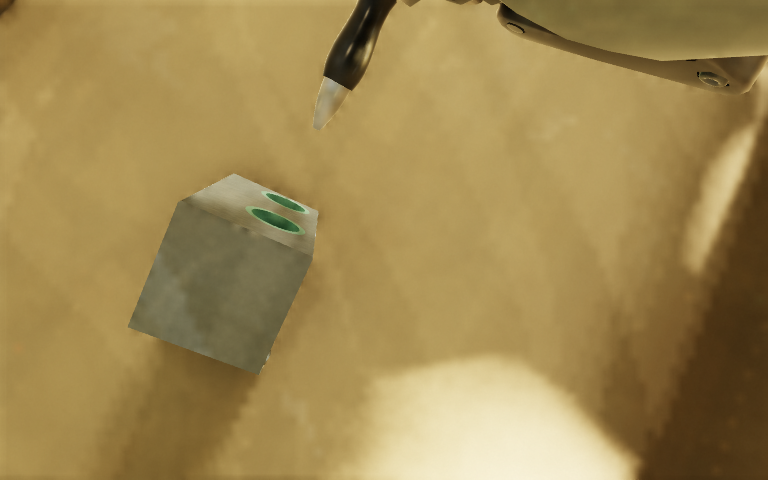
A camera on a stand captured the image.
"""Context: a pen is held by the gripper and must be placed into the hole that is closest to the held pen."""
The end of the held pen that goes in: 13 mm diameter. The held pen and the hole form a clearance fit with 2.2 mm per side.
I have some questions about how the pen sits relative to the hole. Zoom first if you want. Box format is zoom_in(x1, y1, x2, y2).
zoom_in(150, 20, 420, 290)
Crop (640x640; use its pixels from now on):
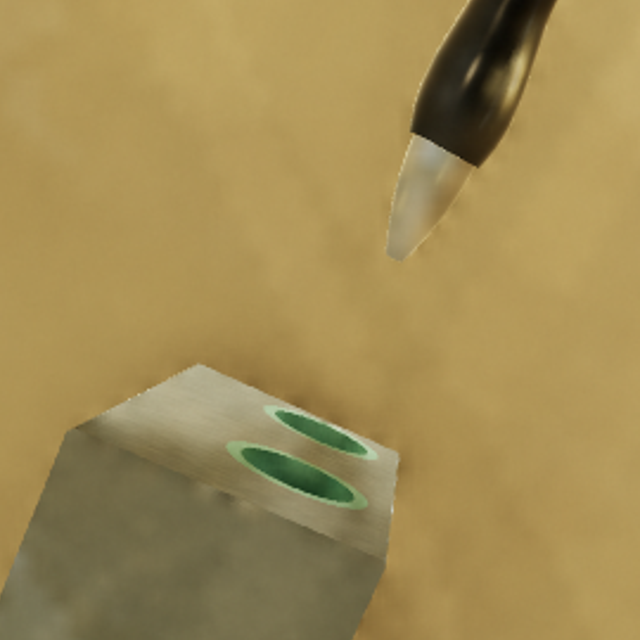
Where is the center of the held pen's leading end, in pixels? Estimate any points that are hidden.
[392, 260]
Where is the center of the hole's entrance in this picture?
[298, 474]
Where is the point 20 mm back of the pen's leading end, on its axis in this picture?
[453, 130]
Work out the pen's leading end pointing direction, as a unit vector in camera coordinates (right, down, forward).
[-0.46, 0.87, 0.20]
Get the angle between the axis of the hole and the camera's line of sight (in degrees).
77
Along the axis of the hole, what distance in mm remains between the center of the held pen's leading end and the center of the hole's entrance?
33.1 mm
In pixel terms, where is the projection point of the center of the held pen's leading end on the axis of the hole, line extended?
[393, 261]
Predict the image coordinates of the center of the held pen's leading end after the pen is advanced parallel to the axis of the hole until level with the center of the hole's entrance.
[301, 465]
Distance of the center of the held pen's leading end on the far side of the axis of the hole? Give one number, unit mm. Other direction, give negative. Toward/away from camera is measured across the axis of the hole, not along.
6.5
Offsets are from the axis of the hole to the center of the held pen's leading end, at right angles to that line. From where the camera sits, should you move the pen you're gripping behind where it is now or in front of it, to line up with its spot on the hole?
In front
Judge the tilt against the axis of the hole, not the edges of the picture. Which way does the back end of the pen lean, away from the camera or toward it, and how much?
Toward the camera, 3 degrees.
